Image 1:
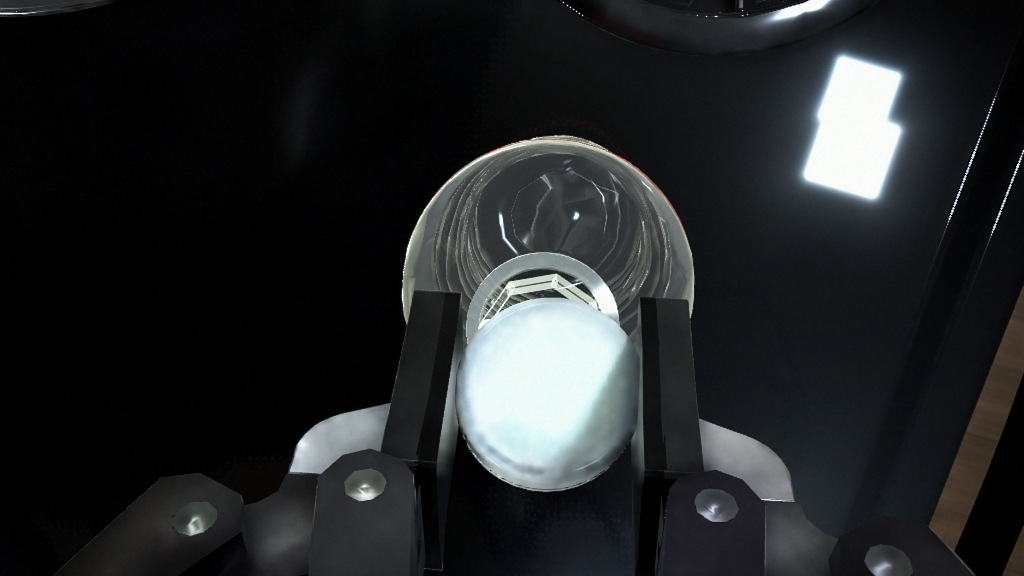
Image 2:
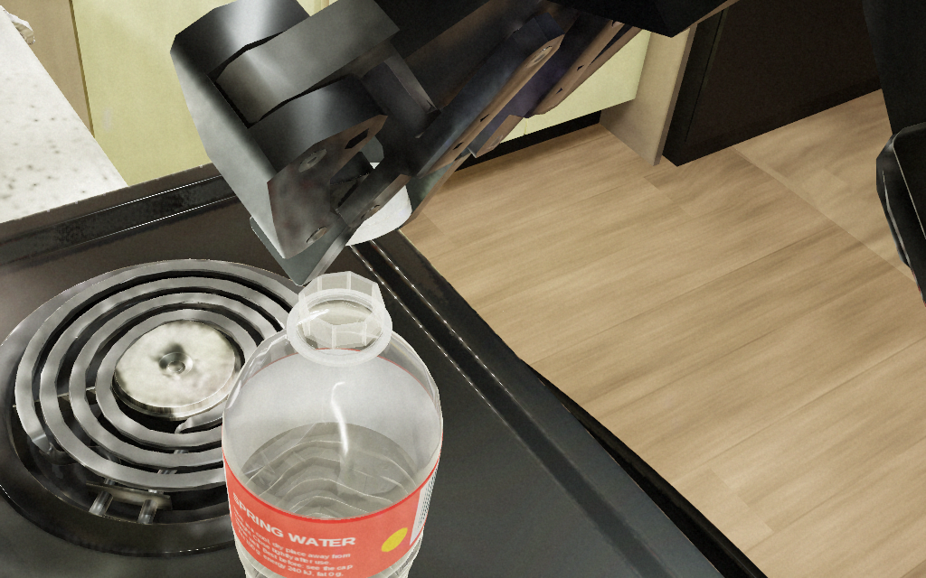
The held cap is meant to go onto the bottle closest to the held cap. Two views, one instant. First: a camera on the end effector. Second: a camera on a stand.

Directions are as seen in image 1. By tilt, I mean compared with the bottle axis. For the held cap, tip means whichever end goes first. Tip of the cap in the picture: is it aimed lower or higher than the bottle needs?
lower

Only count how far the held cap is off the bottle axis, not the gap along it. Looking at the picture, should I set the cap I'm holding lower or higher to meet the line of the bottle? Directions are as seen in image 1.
higher

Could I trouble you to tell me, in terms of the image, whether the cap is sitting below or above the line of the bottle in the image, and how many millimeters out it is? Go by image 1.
Below, 3 mm

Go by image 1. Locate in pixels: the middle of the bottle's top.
[541, 343]

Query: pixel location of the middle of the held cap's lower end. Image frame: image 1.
[548, 399]

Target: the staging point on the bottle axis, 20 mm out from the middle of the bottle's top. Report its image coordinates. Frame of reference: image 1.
[536, 371]

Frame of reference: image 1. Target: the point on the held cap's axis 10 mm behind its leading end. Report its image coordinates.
[548, 387]

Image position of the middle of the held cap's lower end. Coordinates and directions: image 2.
[358, 224]

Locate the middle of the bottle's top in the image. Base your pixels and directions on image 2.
[342, 299]

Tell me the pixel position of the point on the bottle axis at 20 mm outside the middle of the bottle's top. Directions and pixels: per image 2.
[343, 242]

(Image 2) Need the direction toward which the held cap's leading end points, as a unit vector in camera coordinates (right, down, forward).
[0.24, 0.88, 0.41]

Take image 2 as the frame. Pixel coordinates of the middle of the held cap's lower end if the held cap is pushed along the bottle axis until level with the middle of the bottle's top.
[355, 300]

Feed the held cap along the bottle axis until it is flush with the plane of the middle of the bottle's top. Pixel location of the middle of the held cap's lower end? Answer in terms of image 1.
[553, 358]

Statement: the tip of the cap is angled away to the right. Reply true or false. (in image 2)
true

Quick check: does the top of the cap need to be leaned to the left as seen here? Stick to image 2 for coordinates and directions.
No.

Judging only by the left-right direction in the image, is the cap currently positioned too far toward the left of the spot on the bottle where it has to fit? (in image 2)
No

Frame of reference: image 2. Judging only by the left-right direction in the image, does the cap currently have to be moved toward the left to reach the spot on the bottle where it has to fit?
Yes

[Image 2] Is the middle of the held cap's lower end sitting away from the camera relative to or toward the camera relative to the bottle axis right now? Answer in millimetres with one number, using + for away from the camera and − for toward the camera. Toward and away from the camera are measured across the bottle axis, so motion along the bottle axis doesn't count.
0
